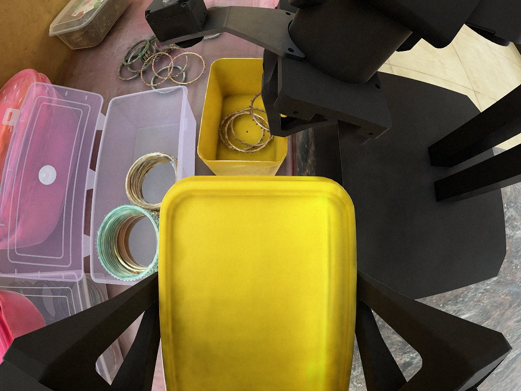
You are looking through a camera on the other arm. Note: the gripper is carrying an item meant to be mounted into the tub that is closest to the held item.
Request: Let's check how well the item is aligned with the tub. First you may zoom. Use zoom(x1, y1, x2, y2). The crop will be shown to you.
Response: zoom(180, 0, 440, 260)
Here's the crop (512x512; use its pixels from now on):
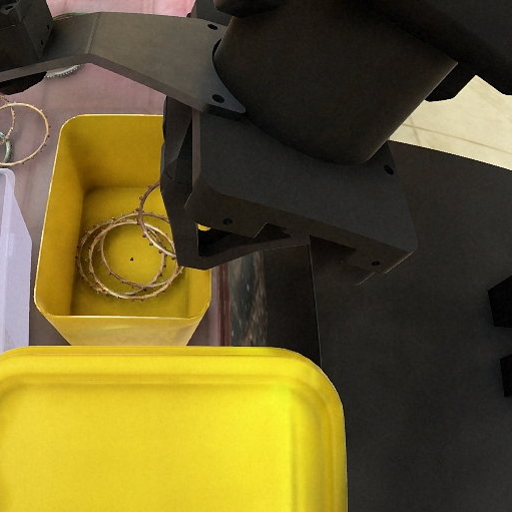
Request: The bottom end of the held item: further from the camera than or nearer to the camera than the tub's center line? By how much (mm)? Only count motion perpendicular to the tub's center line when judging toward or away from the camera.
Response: nearer, 8.5 mm
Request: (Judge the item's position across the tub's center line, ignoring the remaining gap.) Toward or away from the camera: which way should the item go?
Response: Away from the camera
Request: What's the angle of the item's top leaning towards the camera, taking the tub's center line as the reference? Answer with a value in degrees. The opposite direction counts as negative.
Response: -5
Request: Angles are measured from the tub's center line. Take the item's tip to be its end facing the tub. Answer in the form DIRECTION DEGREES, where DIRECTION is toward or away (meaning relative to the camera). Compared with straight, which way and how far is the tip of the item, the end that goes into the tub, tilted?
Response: toward 5
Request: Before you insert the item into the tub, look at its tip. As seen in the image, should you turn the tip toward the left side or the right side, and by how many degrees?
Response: The right side, 2 degrees
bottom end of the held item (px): [194, 216]
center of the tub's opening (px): [127, 203]
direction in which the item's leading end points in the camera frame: [-0.07, 0.29, 0.95]
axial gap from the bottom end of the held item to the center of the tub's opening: 4.0 mm
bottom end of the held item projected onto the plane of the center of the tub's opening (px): [194, 220]
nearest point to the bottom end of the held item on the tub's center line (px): [127, 199]
